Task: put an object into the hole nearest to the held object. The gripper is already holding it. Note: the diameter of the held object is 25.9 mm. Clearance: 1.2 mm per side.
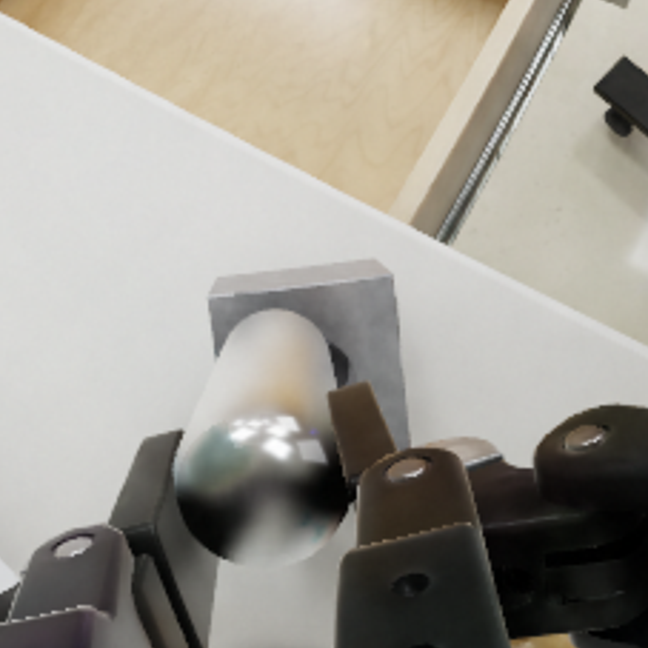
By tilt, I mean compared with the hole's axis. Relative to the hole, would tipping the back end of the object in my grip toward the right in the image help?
Yes
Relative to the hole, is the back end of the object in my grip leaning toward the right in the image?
No
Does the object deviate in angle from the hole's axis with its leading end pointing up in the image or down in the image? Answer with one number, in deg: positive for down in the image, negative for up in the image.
1
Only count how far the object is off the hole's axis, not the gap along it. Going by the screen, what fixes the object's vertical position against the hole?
Bring it lower
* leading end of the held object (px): (276, 360)
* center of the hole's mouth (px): (301, 389)
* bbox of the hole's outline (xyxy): [244, 335, 358, 442]
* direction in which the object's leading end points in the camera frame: [-0.01, 0.07, 1.00]
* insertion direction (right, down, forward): [-0.04, 0.05, 1.00]
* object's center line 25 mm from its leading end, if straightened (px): (276, 387)
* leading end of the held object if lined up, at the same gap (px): (302, 396)
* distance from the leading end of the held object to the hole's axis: 10.9 mm
